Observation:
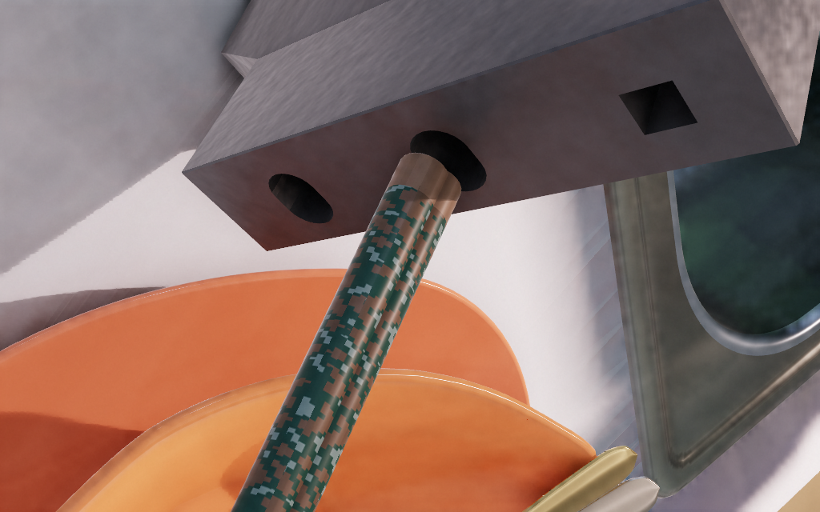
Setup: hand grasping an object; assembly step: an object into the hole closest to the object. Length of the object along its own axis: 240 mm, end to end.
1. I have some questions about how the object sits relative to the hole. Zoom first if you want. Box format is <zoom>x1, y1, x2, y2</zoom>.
<zoom>180, 10, 630, 460</zoom>
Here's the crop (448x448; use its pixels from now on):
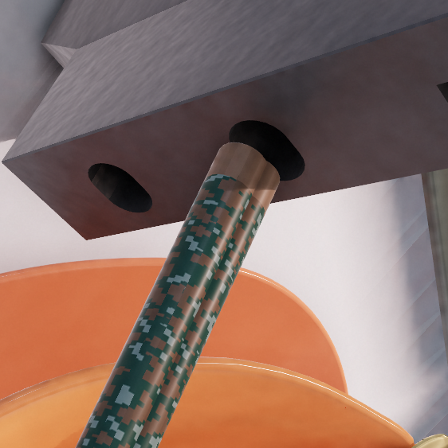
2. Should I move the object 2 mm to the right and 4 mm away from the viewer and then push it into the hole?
Yes. It's already straight, so go ahead.
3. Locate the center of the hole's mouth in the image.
(266, 151)
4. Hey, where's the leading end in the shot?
(250, 164)
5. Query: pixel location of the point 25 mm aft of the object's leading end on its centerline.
(200, 271)
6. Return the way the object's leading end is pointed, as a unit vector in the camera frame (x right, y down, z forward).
[0.36, -0.78, 0.51]
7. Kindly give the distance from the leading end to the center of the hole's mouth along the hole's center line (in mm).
7
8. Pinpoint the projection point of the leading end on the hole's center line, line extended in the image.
(254, 178)
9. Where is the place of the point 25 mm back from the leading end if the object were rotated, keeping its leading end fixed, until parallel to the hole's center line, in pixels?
(200, 270)
